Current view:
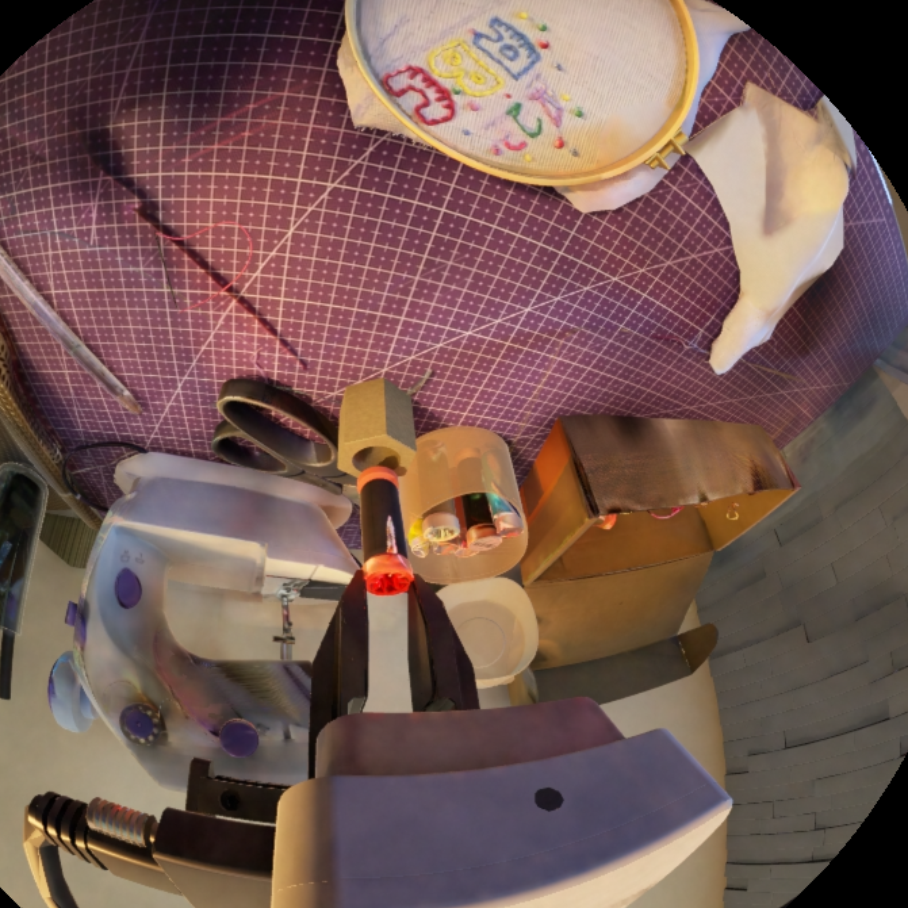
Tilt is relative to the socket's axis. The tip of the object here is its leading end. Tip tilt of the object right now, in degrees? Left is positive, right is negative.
+2°

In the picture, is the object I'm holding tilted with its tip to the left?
Yes

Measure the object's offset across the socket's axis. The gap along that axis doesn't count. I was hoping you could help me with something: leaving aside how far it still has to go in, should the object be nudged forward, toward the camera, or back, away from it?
forward

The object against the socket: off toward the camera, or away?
away

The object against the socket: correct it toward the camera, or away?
toward the camera

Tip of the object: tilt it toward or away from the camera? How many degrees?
Toward, 14°
